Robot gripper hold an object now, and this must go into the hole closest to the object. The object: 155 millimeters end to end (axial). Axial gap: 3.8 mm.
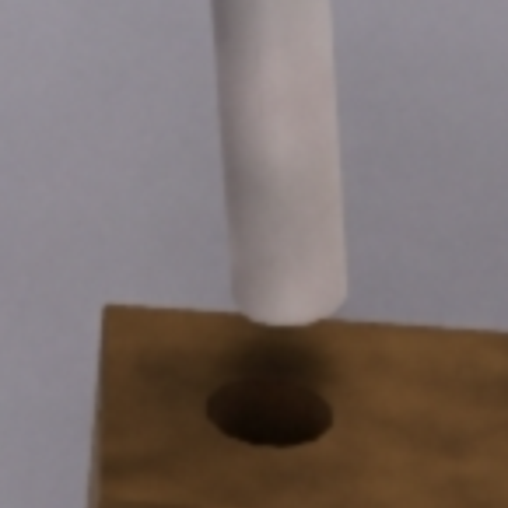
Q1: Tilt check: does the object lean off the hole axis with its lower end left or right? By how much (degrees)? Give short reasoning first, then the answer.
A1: Lower end at (290, 306)
10 mm back along its center line: (282, 174)
If it were straight, that would be at (304, 177)
The difference has a component of 22.5 px left
At about 15.09 px/mm, that's 22.5 / 15.09 = 1.5 mm
Its upper end leans asin(1.5 / 10) = 9° that way, so its lower end points right
=> right, 9°
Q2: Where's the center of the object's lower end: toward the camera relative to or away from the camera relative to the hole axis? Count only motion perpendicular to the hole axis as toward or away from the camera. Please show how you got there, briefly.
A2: Lower end at (290, 306), hole at (269, 412)
Gap along the axis ≈ 3.8 mm
Pushed straight in, it lands at (285, 355)
Its miss has a component of 58.7 px away from the camera
Scale that way ≈ 7.82 px/mm
Offset = 58.7 / 7.82 = 7.5 mm
=> away
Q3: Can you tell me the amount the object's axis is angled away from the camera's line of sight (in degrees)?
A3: 62°
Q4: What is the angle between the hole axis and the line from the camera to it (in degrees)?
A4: 58°
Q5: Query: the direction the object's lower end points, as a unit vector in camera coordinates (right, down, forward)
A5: [0.06, 0.88, 0.47]
